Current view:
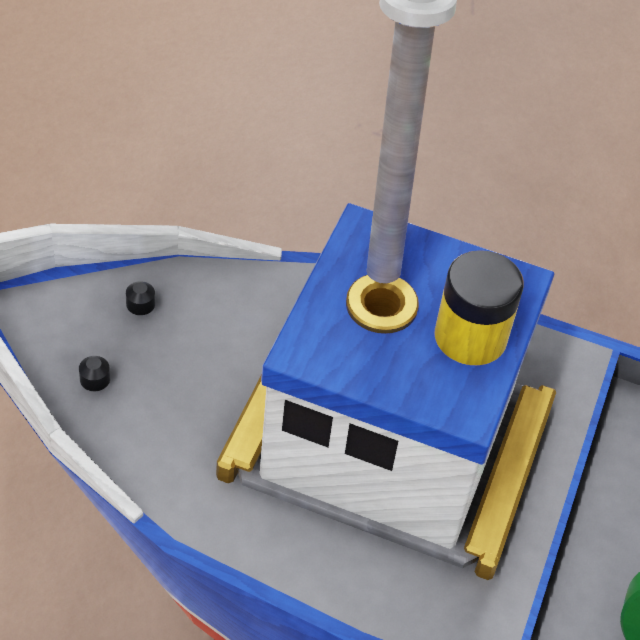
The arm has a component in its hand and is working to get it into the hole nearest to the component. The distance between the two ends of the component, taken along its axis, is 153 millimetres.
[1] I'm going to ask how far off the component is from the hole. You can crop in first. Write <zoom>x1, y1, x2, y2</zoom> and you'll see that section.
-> <zoom>300, 190, 490, 380</zoom>
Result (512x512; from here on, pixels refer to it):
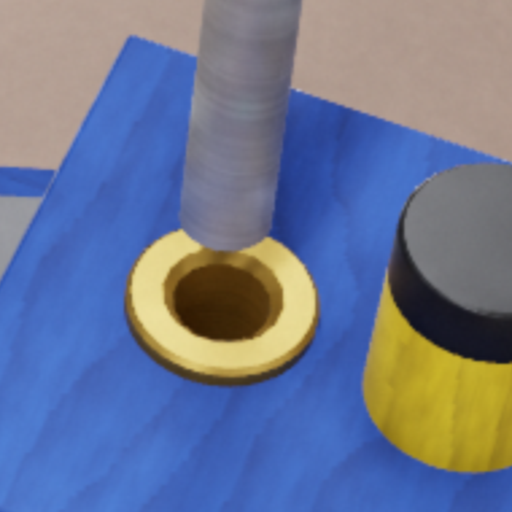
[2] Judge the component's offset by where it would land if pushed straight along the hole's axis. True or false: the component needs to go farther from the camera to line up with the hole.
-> False
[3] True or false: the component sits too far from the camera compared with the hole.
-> True
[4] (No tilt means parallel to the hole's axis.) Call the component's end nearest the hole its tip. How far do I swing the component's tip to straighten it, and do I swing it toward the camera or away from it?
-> 7.0°, away from the camera
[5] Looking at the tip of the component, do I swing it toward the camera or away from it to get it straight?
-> Away
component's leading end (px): (223, 234)
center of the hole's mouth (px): (223, 295)
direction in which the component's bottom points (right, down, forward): [-0.06, 0.71, 0.70]
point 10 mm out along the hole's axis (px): (236, 220)
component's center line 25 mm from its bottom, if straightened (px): (257, 36)
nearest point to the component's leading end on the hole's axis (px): (229, 262)
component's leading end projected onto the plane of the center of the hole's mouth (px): (217, 267)
